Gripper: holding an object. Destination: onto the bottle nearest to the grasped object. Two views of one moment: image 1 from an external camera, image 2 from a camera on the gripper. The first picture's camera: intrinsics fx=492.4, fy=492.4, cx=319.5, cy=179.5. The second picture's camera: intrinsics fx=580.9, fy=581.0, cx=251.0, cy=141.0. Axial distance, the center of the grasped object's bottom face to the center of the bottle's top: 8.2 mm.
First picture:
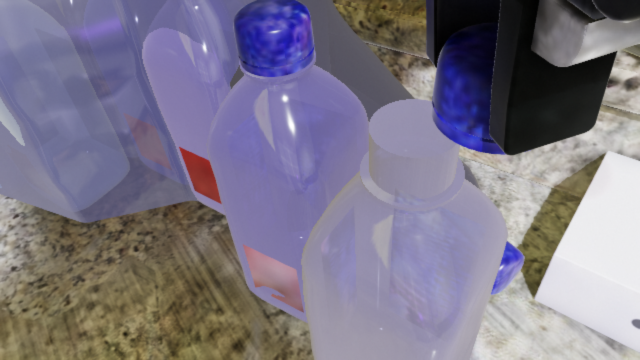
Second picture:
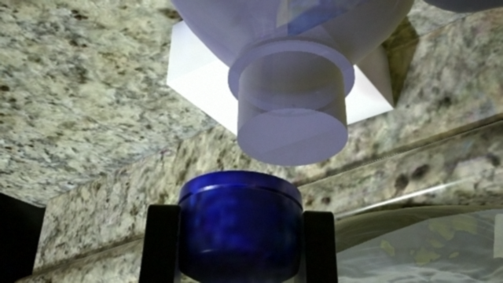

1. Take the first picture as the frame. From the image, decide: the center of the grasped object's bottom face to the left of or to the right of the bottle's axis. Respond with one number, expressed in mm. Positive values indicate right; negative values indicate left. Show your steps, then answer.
Leading end at x=491, y=114, bottle at x=414, y=126
Gap along the axis ≈ 8.2 mm
Pushed straight on, it lands at x=486, y=138
Its miss has a component of 72.6 px right
Scale that way ≈ 3.75 px/mm
Offset = 72.6 / 3.75 = 19.4 mm
Final answer: 19.4
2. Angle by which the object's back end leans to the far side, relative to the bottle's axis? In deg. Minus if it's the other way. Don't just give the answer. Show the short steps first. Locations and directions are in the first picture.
If it were straight, the object would be seen about 54° from end-on
It's seen about 53° from end-on
Its back end leans 54 - 53 = 1° to the near side, so its leading end points to the far side
Final answer: -1
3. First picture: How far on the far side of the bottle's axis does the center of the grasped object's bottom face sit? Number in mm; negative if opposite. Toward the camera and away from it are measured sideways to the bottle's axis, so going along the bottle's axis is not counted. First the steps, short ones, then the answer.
The first picture: leading end at x=491, y=114, bottle at x=414, y=126
The second picture: leading end at x=240, y=198, bottle at x=292, y=139
Let g be the gap along the axis, d the offset away from the first picture's camera, and s the offset to the right in the first picture
s ≈ 19.4 mm
In the first picture it looks 4.3 mm out along the axis: 0.78 g + 0.62 d - 0.05 s = 4.3
In the second picture it looks -13.2 mm across the axis (right is positive): 0.79 d - 0.61 s = -13.2
Solving: g = 8.1 mm, d = -1.7 mm
Final answer: -1.7
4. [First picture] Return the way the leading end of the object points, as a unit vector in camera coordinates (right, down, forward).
[0.06, 0.70, 0.71]
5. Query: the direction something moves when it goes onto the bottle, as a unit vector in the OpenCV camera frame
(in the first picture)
[0.07, 0.71, 0.70]
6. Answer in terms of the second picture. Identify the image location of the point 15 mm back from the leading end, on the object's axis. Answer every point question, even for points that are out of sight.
x=238, y=256
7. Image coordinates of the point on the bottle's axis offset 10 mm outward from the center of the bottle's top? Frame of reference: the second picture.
x=293, y=177
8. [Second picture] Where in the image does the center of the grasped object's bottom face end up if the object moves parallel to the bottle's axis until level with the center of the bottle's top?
x=241, y=169
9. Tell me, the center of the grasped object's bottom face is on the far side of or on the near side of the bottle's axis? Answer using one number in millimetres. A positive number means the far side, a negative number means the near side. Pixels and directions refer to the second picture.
14.9
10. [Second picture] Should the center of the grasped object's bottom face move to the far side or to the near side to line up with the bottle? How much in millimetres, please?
near side, 14.9 mm
